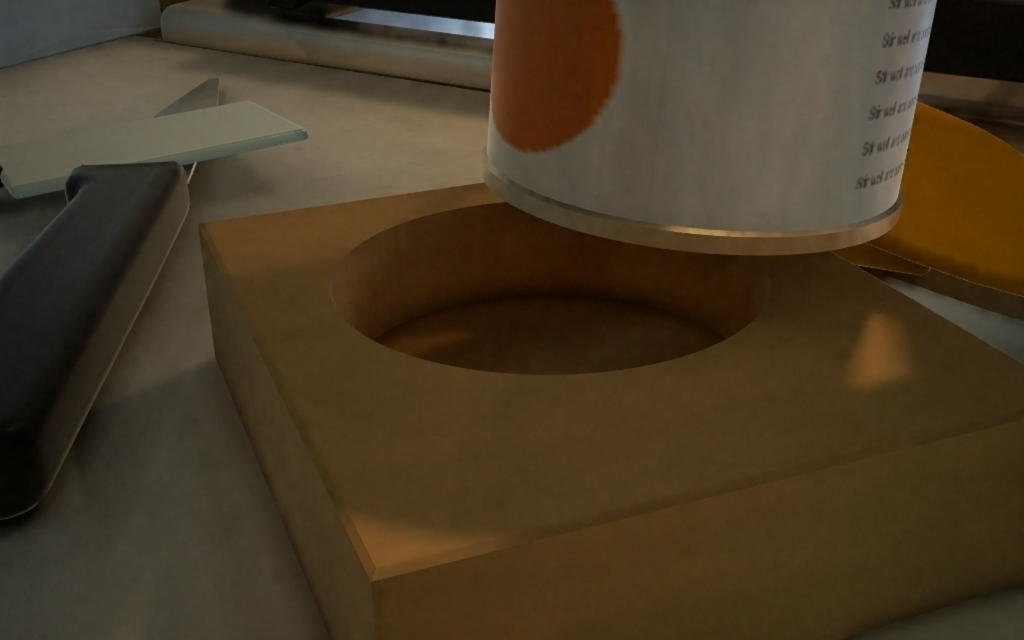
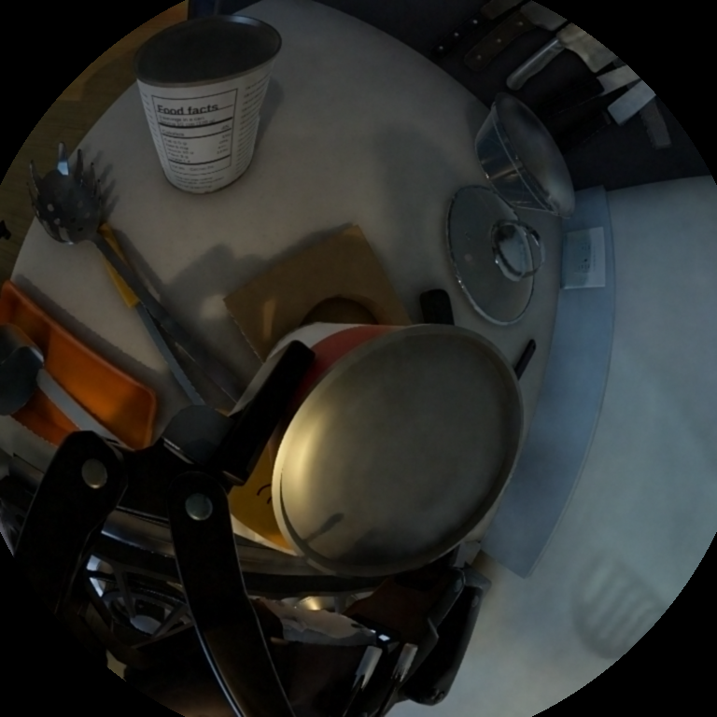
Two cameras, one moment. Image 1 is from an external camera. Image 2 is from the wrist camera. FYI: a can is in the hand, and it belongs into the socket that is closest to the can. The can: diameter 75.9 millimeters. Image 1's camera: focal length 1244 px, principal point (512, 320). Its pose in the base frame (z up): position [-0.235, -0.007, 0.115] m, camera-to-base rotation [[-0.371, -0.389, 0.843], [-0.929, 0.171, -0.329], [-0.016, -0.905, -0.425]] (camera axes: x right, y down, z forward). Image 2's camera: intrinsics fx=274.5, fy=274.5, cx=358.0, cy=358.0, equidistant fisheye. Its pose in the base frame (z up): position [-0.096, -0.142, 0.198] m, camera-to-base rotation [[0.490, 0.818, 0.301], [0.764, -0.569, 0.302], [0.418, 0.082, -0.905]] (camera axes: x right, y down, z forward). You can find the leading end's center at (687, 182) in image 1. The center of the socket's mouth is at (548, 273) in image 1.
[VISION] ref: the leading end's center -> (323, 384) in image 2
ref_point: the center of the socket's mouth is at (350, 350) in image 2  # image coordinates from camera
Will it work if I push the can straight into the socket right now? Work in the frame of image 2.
No. Tilt the can's rear end 4° up in the image and 3° away from the camera, pivoting on its leading end. Move the can 25.8 mm up in the image and 15.1 mm away from the camera. Then slide it straight in.
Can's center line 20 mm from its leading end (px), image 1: (701, 73)
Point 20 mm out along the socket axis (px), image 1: (548, 165)
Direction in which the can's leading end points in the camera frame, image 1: [-0.07, 0.92, 0.40]
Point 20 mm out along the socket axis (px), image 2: (363, 352)
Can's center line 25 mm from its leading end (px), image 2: (334, 394)
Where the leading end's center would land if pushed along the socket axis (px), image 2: (318, 381)
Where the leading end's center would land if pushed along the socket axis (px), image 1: (684, 240)
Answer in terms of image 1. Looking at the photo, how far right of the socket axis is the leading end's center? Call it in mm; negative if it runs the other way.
24.5
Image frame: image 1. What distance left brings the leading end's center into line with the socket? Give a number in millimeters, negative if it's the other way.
24.5
